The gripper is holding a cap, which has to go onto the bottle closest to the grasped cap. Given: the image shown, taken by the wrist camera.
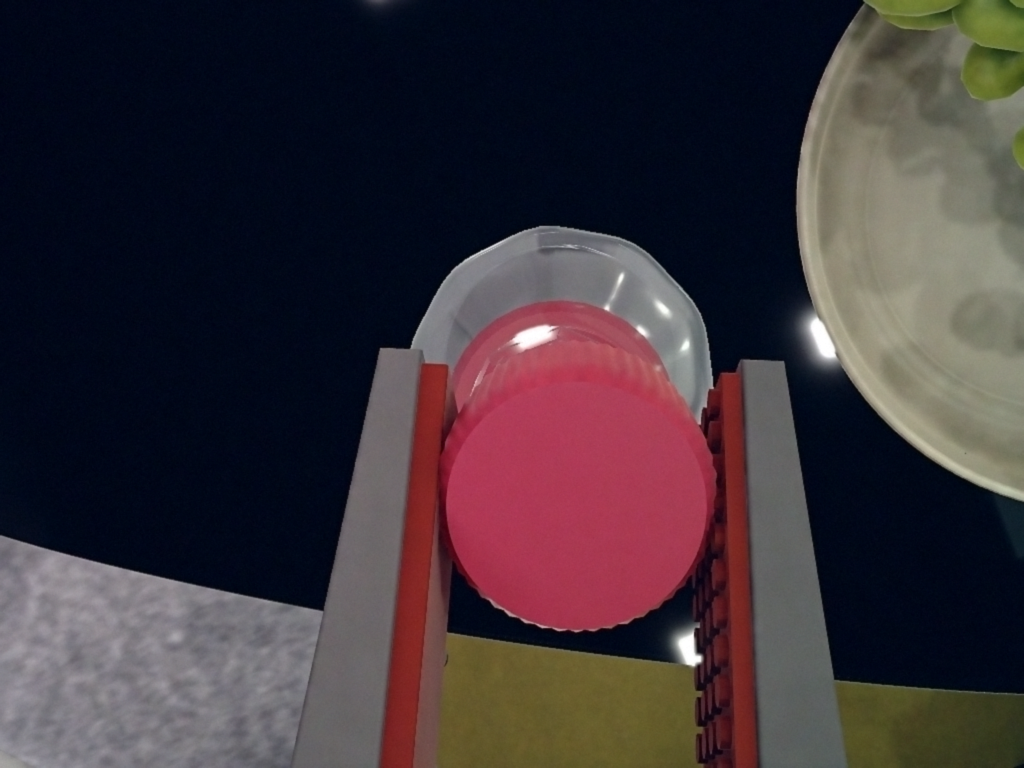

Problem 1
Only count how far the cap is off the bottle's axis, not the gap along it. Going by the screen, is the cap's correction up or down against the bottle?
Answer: The correction is up on the screen.
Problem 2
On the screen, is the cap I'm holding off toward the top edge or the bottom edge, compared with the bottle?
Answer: bottom
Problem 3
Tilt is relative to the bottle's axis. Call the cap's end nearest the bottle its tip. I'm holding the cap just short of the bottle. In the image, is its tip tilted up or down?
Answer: Up
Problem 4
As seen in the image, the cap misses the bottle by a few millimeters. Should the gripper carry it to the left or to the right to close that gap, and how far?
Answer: To the left, 2 mm
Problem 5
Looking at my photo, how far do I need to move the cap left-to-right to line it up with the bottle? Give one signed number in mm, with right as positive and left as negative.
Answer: -2 mm
